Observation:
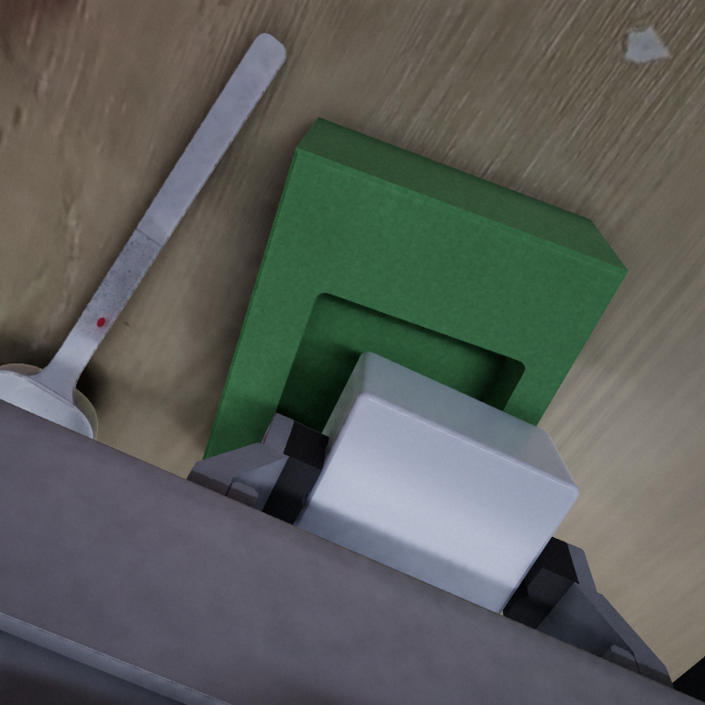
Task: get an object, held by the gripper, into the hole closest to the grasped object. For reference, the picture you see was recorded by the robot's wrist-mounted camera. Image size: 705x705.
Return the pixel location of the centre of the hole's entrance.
(385, 414)
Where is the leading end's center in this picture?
(412, 475)
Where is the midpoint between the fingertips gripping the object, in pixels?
(417, 498)
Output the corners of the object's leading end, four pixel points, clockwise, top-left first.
(364, 347), (552, 433), (455, 588), (280, 515)
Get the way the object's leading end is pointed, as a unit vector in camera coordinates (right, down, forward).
[0.04, -0.33, 0.94]
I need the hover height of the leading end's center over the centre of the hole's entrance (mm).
6
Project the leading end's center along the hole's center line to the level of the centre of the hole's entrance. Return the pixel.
(412, 461)
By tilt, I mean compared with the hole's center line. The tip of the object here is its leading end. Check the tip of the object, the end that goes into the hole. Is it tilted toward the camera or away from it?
Away from it
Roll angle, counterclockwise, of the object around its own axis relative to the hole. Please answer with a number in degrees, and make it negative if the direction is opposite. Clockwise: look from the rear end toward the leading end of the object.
-5
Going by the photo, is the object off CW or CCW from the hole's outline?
It's off 5° CW.
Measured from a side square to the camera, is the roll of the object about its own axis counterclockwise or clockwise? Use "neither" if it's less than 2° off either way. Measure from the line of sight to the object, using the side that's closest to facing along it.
Clockwise
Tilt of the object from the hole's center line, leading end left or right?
Left
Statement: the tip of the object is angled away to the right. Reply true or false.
false
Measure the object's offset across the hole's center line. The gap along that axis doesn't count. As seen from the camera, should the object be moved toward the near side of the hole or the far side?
near
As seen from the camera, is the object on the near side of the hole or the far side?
far
